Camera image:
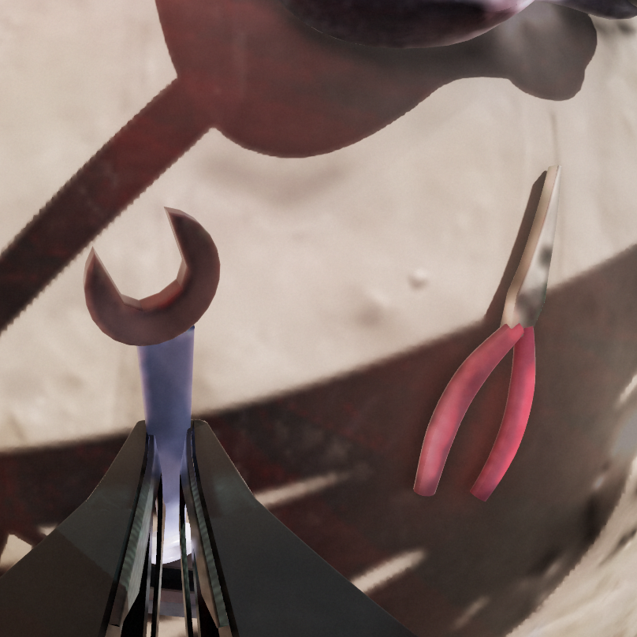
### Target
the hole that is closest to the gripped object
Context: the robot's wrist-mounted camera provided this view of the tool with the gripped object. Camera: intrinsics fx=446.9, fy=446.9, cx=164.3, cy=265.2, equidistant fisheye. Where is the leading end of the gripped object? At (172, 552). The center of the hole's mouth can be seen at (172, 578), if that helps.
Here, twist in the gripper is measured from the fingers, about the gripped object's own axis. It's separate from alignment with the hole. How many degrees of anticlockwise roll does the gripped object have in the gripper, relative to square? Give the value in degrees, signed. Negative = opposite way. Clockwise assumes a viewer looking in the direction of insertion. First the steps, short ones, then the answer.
Across its leading end, its midline runs from (159, 557) to (185, 547)
Square in the fingers, that would run from (158, 552) to (186, 552)
So it's rolled about 21° anticlockwise
Answer: 21
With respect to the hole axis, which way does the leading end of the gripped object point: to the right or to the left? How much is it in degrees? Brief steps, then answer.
Leading end at (172, 552)
50 mm back along its center line: (169, 487)
If it were straight, that would be at (171, 485)
The difference has a component of 2.0 px to the left
At about 4.02 px/mm, that's 2.0 / 4.02 = 0.5 mm
Its back end leans asin(0.5 / 50) = 1° that way, so its leading end points to the right
Answer: 1° right
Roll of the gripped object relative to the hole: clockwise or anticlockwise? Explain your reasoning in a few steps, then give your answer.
Across its leading end, its midline runs from (159, 557) to (185, 547)
Matched to the hole, that would run from (158, 551) to (186, 554)
So it's rolled about 29° anticlockwise
Answer: Anticlockwise
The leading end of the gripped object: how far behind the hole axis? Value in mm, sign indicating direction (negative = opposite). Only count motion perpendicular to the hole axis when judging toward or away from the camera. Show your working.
Leading end at (172, 552), hole at (172, 578)
Gap along the axis ≈ 17.6 mm
Pushed straight in, it lands at (172, 568)
Its miss has a component of 10.8 px away from the viewer
Scale that way ≈ 2.4 px/mm
Offset = 10.8 / 2.4 = 4.5 mm
Answer: 4.5
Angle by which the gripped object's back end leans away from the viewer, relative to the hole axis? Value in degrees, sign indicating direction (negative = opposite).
-1
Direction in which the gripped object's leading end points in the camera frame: [0.03, 0.83, 0.55]
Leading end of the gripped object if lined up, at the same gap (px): (172, 564)
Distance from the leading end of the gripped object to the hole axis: 4.5 mm
